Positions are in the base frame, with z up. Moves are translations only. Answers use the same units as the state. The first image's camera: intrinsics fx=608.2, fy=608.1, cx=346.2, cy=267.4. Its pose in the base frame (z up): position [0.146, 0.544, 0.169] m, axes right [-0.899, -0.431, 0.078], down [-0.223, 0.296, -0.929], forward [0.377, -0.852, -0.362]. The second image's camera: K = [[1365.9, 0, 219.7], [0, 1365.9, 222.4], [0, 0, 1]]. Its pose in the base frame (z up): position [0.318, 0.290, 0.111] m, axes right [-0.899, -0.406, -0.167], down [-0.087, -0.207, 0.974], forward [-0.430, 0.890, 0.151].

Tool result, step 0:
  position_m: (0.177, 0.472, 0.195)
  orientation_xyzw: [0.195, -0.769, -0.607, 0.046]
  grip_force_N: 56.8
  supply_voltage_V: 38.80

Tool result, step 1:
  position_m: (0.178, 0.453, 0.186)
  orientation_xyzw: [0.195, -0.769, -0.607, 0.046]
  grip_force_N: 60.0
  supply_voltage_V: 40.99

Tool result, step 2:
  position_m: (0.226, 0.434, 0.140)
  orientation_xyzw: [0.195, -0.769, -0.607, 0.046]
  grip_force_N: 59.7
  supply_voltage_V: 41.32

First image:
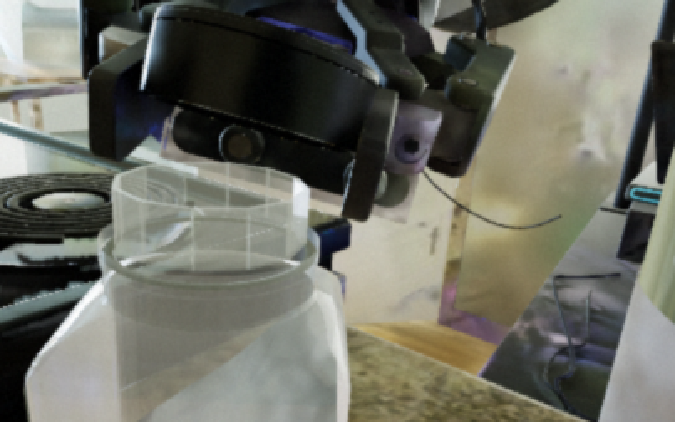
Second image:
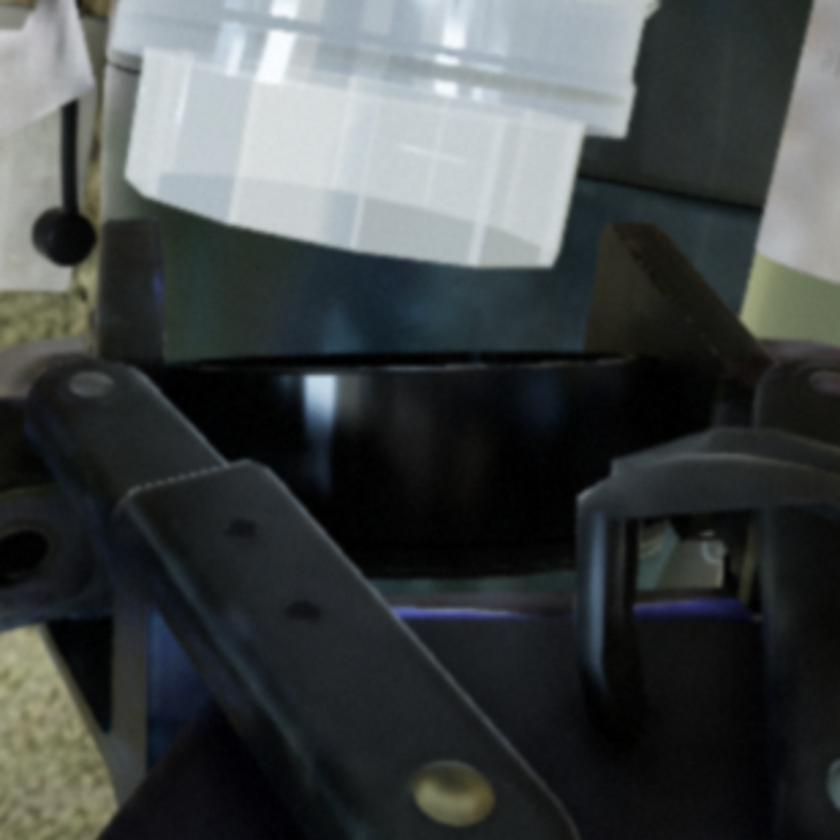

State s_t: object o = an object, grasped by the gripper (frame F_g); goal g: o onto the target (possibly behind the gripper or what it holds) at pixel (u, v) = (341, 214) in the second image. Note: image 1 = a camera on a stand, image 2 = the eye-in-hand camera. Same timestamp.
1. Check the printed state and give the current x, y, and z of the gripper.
(0.226, 0.434, 0.140)
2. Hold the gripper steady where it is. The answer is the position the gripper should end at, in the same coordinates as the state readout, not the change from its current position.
(0.226, 0.434, 0.140)
